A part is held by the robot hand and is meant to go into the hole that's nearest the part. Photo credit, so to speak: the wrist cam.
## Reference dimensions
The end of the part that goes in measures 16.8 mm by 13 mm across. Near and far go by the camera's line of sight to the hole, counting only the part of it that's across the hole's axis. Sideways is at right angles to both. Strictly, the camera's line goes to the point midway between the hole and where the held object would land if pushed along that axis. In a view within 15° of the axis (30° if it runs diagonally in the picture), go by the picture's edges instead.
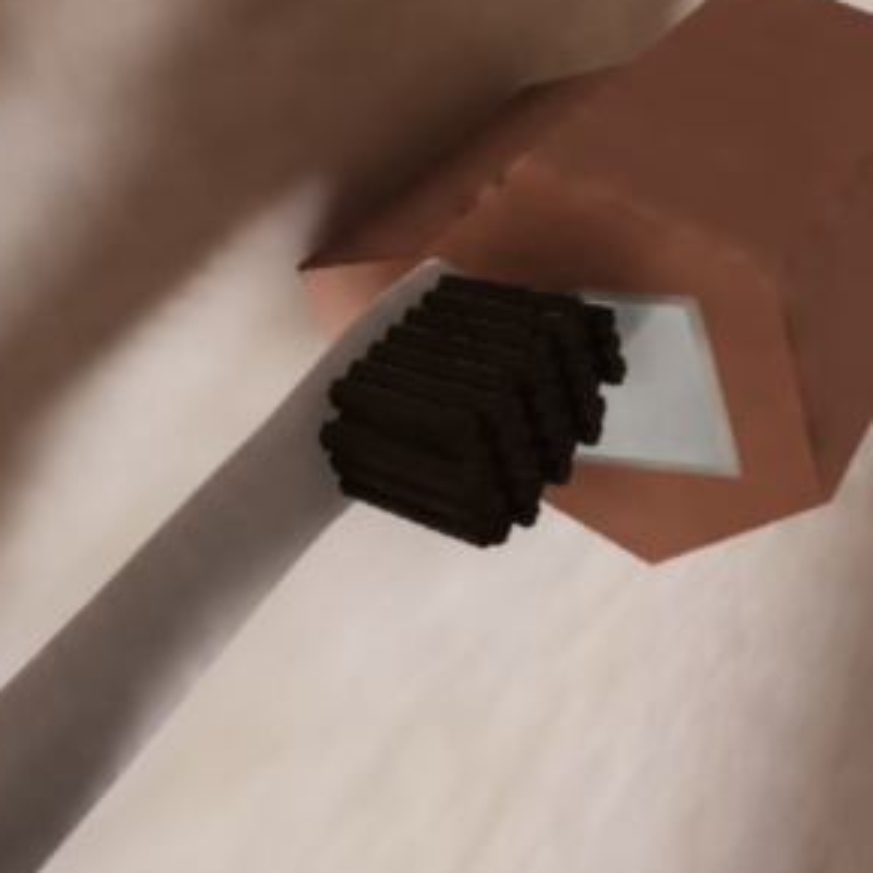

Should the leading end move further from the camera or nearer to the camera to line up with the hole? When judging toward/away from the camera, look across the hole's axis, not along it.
Further

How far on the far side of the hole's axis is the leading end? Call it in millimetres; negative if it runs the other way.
-6.6

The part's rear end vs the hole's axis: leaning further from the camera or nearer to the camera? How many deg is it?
Further, 7°

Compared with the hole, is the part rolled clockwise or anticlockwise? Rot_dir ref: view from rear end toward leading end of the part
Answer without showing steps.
Clockwise

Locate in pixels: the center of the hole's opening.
[594, 380]

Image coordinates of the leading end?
[539, 309]

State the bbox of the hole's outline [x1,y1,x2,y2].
[469, 293, 728, 473]

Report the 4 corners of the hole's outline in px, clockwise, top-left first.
[469, 293], [683, 299], [728, 473], [522, 446]

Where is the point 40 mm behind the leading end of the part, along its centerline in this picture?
[181, 698]

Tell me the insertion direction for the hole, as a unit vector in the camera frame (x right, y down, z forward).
[0.55, -0.51, 0.66]

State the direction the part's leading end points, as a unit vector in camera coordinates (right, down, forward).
[0.59, -0.57, 0.57]

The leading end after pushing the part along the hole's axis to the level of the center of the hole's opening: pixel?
[565, 281]
